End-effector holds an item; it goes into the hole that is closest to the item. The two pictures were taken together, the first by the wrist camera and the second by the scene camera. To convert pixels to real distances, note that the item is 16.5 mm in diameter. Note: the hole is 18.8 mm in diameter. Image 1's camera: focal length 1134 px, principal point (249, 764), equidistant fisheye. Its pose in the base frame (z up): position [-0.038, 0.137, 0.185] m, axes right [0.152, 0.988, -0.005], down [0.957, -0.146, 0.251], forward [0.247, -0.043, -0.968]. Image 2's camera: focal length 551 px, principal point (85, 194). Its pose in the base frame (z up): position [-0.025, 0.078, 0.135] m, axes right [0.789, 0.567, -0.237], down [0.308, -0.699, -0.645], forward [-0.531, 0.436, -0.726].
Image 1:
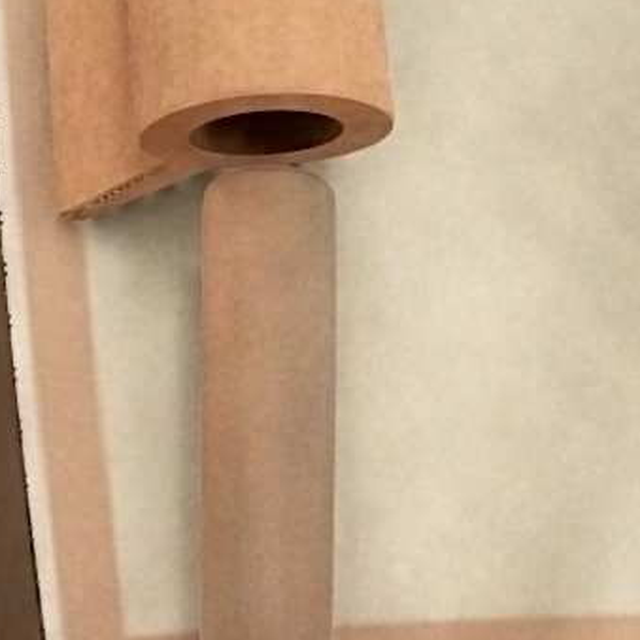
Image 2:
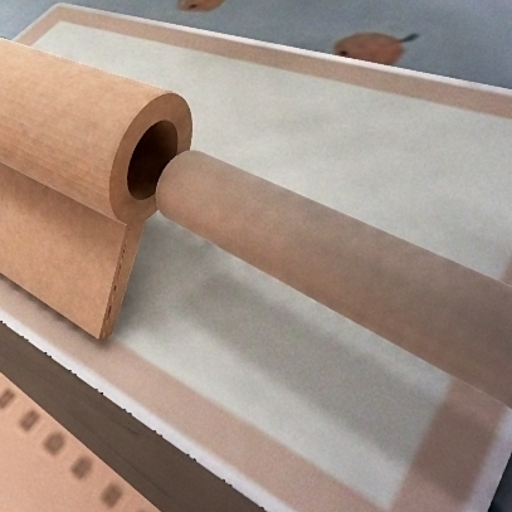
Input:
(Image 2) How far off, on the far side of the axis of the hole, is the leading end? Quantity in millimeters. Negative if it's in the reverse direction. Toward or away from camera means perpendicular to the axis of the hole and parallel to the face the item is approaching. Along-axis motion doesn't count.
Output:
4
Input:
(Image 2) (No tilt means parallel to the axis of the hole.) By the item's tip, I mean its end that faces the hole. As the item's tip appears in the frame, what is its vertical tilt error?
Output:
Tip tilted up
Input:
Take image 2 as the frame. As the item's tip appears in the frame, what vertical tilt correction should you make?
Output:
Tip tilted down
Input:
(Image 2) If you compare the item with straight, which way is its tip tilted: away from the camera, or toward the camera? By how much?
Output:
Away from the camera, 4 degrees
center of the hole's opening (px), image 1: (266, 134)
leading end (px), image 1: (270, 169)
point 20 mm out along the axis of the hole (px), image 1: (278, 289)
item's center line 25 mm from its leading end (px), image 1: (268, 360)
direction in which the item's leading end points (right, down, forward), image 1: [0.01, -0.97, -0.23]
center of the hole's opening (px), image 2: (153, 160)
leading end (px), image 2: (169, 178)
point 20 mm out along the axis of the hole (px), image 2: (233, 193)
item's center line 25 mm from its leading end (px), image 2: (267, 226)
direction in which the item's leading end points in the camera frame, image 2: [-0.68, -0.40, 0.61]
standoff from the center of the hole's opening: 3 mm
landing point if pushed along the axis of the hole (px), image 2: (157, 172)
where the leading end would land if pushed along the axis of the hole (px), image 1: (268, 143)
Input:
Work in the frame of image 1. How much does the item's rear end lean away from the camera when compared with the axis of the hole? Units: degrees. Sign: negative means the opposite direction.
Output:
-1
